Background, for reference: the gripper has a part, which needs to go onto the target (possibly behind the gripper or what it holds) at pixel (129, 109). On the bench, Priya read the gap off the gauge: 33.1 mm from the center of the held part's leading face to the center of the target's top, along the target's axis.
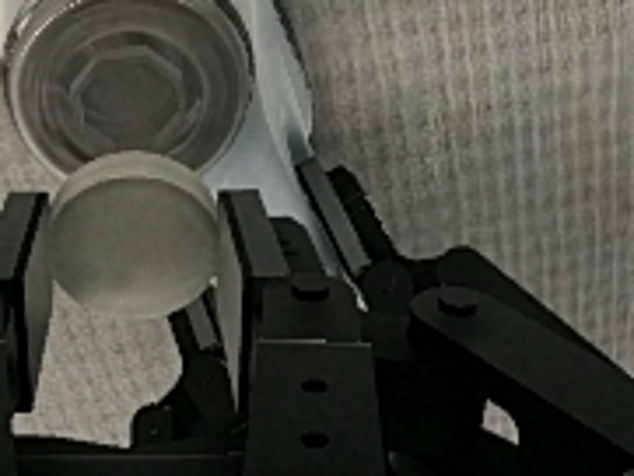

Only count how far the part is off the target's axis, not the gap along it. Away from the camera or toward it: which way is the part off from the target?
away

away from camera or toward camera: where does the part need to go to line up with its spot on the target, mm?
toward camera, 7 mm
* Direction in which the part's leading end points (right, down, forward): [-0.01, -0.40, 0.92]
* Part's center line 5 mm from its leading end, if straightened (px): (134, 242)
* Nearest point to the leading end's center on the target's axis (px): (132, 193)
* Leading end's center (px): (133, 226)
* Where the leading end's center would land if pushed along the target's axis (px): (130, 139)
